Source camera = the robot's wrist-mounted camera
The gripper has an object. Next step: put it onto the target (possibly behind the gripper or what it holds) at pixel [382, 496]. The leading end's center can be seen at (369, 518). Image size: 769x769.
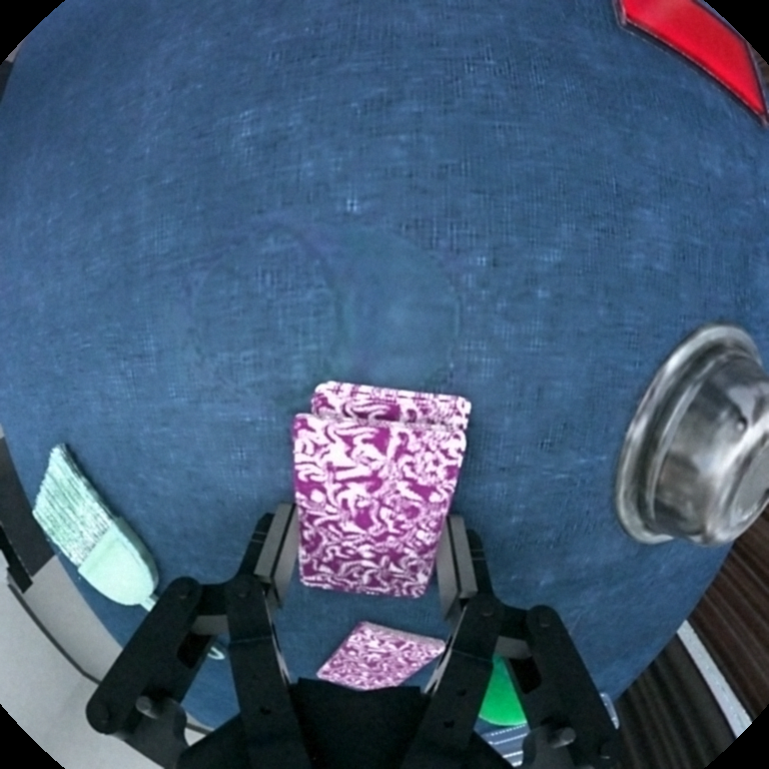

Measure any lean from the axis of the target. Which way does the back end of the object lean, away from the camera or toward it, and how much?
Away from the camera, 2 degrees.

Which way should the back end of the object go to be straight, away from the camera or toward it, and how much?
Toward the camera, 2 degrees.

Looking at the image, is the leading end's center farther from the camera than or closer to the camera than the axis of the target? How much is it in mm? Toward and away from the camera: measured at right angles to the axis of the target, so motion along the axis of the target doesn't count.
farther, 4 mm

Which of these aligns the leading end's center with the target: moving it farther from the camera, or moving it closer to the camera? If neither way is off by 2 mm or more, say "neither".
closer

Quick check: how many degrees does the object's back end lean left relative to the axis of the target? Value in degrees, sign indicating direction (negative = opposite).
-1

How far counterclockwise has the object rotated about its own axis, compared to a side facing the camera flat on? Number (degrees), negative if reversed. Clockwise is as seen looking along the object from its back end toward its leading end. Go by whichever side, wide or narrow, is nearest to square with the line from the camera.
1

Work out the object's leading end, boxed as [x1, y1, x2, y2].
[293, 411, 461, 589]

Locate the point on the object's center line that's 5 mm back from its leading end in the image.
(368, 527)

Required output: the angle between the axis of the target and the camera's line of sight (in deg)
35°

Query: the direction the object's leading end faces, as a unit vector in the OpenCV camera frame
[0.03, -0.31, 0.95]

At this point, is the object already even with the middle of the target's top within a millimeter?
no

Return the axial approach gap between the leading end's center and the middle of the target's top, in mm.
11 mm

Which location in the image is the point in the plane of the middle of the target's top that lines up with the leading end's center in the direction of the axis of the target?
(371, 502)

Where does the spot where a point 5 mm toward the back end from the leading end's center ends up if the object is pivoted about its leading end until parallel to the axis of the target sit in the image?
(368, 526)
